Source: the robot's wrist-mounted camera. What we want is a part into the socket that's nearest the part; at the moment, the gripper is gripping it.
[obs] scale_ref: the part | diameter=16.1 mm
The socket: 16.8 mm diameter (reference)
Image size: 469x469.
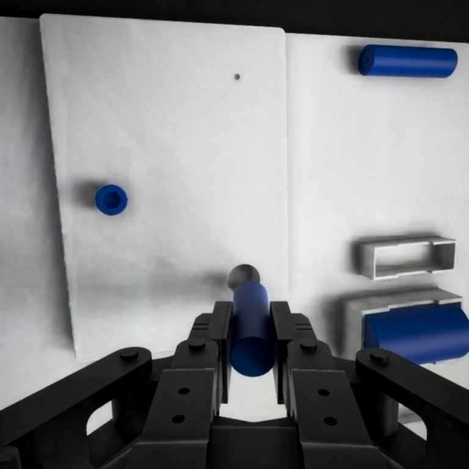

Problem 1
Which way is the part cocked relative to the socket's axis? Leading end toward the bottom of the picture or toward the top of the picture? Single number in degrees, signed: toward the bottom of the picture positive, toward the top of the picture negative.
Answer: -7.3

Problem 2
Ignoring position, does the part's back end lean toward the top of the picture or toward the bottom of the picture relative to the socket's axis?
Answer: Down

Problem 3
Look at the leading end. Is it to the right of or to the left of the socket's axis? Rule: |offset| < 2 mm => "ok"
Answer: ok

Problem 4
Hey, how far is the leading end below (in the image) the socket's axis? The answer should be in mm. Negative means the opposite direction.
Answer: 4.3

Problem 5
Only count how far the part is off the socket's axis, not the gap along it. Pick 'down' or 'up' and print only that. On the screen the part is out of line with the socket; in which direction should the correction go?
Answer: up

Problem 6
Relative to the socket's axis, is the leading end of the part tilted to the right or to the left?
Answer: Right

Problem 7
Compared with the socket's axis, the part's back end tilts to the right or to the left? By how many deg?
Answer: Left, 15.3°

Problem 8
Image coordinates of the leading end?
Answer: (250, 296)

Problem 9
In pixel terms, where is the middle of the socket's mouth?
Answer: (243, 280)

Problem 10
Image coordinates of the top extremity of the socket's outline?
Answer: (243, 264)

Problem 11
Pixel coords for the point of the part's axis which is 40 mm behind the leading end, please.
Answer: (252, 343)

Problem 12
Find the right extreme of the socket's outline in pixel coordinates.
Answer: (259, 279)

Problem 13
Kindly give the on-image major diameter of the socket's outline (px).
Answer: 34 px

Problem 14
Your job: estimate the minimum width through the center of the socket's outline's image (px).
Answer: 31 px

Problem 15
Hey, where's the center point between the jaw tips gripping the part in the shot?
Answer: (251, 331)

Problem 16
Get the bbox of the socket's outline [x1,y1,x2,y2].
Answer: [227, 264, 259, 296]

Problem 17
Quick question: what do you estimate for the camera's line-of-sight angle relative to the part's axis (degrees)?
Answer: 25.3°

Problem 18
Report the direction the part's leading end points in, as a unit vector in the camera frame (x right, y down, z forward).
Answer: [0.03, -0.28, 0.96]

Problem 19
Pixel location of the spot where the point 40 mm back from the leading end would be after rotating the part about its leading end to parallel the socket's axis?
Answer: (281, 329)

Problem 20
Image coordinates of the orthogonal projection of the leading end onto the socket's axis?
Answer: (250, 287)

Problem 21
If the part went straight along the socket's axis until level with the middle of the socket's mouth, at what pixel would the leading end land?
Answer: (243, 289)
